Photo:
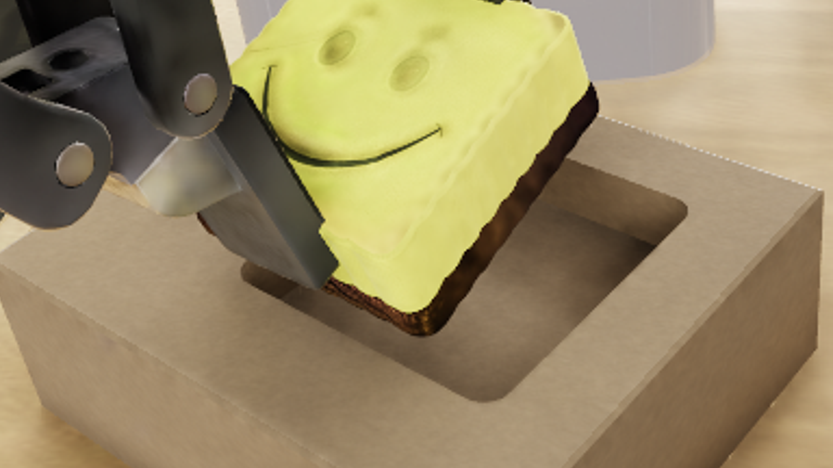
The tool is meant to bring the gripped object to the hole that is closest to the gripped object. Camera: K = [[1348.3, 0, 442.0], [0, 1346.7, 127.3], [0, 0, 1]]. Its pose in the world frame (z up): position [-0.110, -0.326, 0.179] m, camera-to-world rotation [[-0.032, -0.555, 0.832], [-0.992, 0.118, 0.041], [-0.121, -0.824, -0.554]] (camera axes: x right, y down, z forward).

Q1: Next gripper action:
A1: Tilt the gripped object's top 11° right and 14° away from the camera, pivoting on its leading end. Shift the gripped object 8.7 mm right and 5.9 mm towards the camera. Then push it straight in.
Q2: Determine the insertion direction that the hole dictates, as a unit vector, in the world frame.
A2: [0.00, 0.00, -1.00]
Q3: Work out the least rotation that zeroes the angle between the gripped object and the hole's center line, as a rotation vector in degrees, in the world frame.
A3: [10, 14, 0]
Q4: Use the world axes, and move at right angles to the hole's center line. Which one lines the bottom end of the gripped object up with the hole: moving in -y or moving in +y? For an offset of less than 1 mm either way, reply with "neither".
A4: -y
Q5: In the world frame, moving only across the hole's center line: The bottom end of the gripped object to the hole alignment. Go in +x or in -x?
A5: -x
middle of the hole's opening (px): [463, 240]
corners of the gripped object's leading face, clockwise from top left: [373, 22], [610, 101], [431, 348], [196, 230]
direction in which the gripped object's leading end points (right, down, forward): [0.28, 0.63, 0.72]
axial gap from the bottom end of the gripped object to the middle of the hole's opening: 12.7 mm
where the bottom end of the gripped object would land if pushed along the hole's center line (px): [409, 227]
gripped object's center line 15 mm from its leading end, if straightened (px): [386, 92]
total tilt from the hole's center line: 18°
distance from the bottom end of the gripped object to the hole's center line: 10.5 mm
